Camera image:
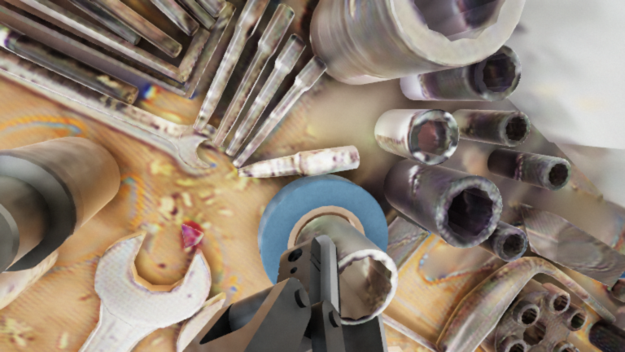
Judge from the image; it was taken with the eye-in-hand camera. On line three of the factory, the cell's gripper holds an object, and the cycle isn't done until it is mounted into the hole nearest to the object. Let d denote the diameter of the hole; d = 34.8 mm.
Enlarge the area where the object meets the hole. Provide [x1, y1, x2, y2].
[250, 170, 380, 300]
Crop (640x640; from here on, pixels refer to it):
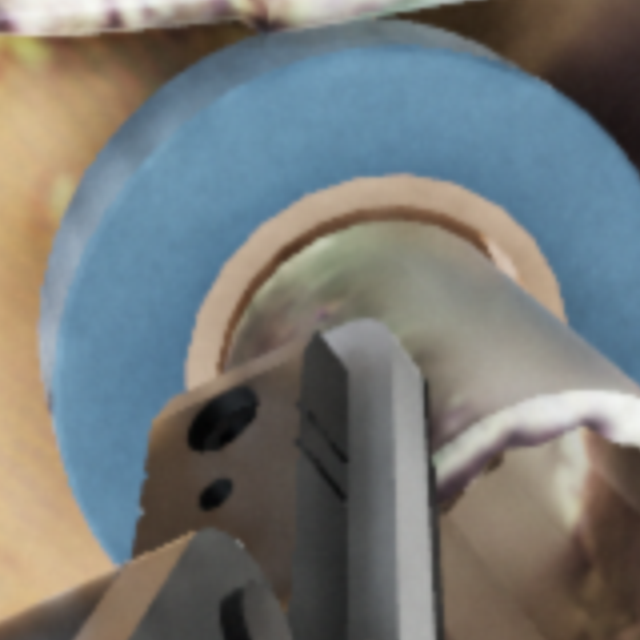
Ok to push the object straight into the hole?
Not yet. Tilt the object's tail end 5 degrees left and 5 degrees up in the image, pivoting on its leading end. Move the object 2 mm right and 2 mm down in the image. Then slide it straight in.
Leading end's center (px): [373, 368]
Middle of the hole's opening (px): [381, 368]
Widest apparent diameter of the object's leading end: 319 px
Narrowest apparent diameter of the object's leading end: 266 px
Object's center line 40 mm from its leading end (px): [549, 584]
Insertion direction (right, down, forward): [-0.24, -0.19, 0.95]
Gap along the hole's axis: 4 mm
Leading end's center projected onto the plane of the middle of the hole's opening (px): [362, 354]
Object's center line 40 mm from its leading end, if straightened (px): [508, 553]
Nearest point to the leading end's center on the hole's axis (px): [392, 382]
